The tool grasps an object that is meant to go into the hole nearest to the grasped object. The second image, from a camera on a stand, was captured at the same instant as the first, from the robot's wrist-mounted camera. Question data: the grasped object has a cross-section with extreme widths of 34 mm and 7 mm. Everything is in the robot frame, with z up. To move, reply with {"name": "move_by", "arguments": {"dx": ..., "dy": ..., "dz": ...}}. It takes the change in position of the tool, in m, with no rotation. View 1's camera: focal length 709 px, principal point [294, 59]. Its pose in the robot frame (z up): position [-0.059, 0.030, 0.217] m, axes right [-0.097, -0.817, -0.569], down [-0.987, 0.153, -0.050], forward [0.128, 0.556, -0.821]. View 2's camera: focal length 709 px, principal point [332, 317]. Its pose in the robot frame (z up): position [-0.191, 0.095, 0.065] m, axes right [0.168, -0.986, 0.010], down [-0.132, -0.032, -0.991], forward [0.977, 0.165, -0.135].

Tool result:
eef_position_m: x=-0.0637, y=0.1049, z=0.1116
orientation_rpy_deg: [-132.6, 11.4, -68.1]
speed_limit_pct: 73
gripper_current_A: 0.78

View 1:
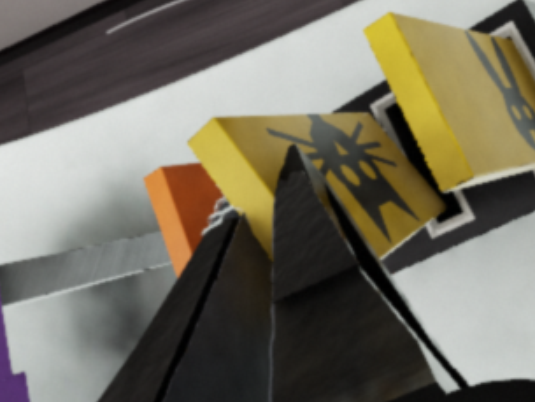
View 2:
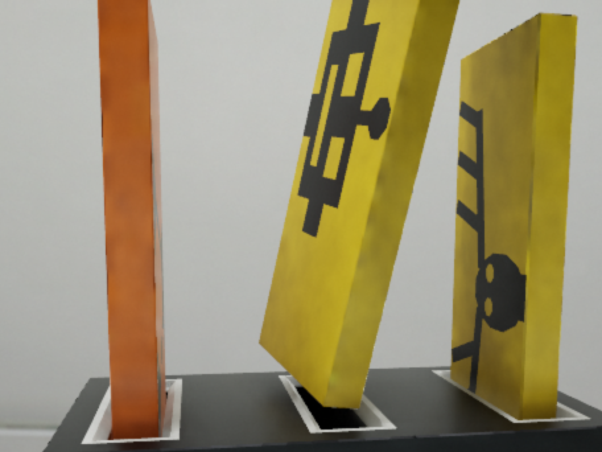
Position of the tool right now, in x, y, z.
x=-0.0637, y=0.1049, z=0.1116
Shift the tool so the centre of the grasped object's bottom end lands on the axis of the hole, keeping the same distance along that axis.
{"name": "move_by", "arguments": {"dx": 0.0012, "dy": -0.0047, "dz": 0.0000}}
